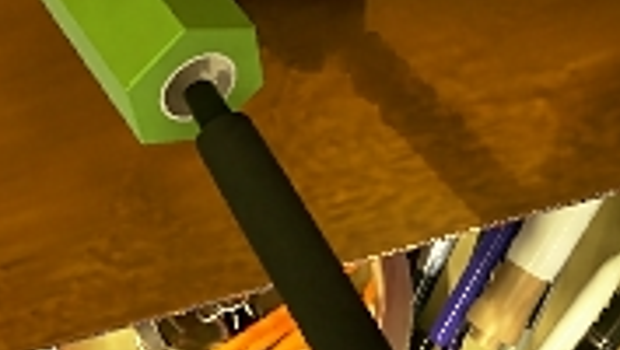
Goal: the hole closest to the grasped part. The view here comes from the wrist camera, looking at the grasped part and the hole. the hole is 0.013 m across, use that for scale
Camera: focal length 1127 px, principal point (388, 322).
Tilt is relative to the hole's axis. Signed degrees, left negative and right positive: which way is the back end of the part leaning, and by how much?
-5°

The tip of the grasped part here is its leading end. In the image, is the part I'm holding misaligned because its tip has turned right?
Yes

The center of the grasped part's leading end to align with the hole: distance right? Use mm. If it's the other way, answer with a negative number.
0
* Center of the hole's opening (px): (198, 87)
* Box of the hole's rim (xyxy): [164, 56, 232, 117]
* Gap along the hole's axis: 1 mm
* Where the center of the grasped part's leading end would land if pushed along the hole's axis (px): (196, 88)
